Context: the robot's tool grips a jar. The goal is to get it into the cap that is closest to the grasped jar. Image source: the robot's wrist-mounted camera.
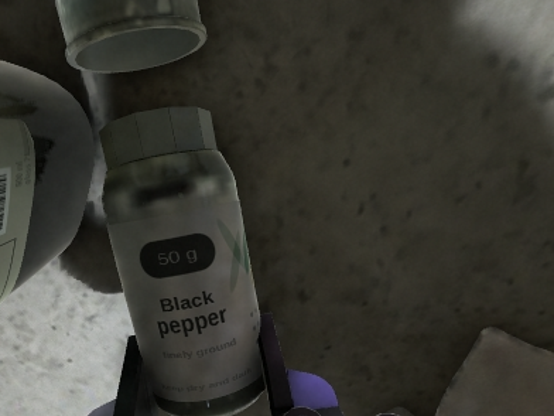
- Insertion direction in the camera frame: [-0.20, -0.94, -0.27]
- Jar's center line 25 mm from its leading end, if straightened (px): [173, 200]

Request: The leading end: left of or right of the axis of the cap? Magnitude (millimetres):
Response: 0.0 mm
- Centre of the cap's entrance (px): [138, 51]
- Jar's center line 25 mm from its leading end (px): [171, 200]
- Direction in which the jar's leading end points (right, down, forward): [-0.19, -0.97, -0.15]
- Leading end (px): [155, 125]
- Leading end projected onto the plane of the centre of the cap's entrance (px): [139, 53]

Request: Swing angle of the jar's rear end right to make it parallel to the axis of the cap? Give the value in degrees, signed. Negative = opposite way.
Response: 1
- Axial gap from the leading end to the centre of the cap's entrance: 21.5 mm

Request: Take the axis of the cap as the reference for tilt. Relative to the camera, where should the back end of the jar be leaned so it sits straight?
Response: Away from the camera

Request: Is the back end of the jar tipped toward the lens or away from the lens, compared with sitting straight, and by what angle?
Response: Toward the lens, 7°
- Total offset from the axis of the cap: 2.0 mm
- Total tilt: 7°
